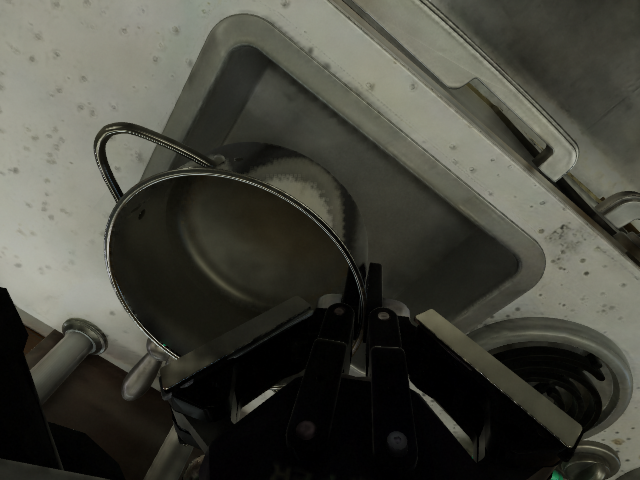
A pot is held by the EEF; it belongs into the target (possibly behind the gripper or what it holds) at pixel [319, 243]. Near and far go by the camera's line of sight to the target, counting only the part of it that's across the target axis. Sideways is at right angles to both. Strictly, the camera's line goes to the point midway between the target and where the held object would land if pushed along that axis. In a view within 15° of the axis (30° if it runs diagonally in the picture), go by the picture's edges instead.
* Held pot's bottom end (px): (271, 233)
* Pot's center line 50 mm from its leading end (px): (240, 283)
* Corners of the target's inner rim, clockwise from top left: (237, 32), (529, 266), (372, 379), (140, 223)
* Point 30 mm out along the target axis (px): (310, 267)
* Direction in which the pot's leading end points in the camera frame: [0.21, -0.51, 0.84]

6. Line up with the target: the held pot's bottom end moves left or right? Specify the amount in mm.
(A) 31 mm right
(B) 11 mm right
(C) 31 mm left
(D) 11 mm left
A

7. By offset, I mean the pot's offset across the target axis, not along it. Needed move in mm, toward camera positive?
-13 mm

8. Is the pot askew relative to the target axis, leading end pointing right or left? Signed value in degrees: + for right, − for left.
1

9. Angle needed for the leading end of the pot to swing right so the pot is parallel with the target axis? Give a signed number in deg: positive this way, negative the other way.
-1

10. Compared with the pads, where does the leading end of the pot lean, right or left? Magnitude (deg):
Right, 4°
